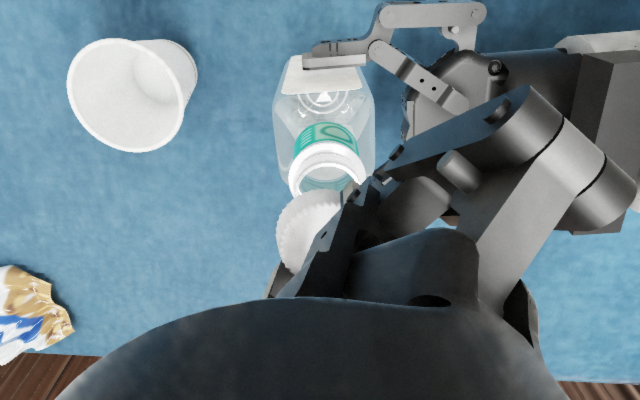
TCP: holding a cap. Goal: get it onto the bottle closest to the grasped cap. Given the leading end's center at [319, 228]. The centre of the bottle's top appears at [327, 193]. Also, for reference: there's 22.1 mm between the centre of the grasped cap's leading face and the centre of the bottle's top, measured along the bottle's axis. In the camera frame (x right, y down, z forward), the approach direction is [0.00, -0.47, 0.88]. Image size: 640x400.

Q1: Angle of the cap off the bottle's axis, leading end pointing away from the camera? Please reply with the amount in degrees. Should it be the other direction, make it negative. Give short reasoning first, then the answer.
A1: Leading end at [319, 228]
10 mm back along its center line: [324, 240]
If it were straight, that would be at [319, 242]
The difference has a component of 1.3 px nearer to the camera
At about 2.13 px/mm, that's 1.3 / 2.13 = 0.6 mm
Its rear end leans asin(0.6 / 10) = 3° that way, so its leading end points further from the camera
Final answer: 3

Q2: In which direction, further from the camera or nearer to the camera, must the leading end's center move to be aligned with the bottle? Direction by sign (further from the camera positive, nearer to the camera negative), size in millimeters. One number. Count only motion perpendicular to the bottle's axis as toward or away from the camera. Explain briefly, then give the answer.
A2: Leading end at [319, 228], bottle at [327, 193]
Gap along the axis ≈ 22.1 mm
Pushed straight on, it lands at [319, 203]
Its miss has a component of 9.3 px further from the camera
Scale that way ≈ 1.94 px/mm
Offset = 9.3 / 1.94 = 4.8 mm
Final answer: -4.8

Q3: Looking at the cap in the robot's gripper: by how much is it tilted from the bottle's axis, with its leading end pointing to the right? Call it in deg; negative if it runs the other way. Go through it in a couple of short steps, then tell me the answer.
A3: Leading end at [319, 228]
10 mm back along its center line: [324, 240]
If it were straight, that would be at [319, 242]
The difference has a component of 4.7 px to the right
At about 2.55 px/mm, that's 4.7 / 2.55 = 1.8 mm
Its rear end leans asin(1.8 / 10) = 10° that way, so its leading end points to the left
Final answer: -10

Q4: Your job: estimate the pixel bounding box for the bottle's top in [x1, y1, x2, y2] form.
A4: [294, 162, 361, 222]

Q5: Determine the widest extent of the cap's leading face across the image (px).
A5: 89

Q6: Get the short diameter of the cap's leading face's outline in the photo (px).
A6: 77

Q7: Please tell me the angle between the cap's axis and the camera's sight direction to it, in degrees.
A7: 30

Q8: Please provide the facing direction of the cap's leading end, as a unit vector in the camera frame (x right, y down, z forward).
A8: [-0.19, -0.41, 0.89]

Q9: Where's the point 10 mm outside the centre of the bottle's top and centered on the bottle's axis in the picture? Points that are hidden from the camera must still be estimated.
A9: [328, 204]
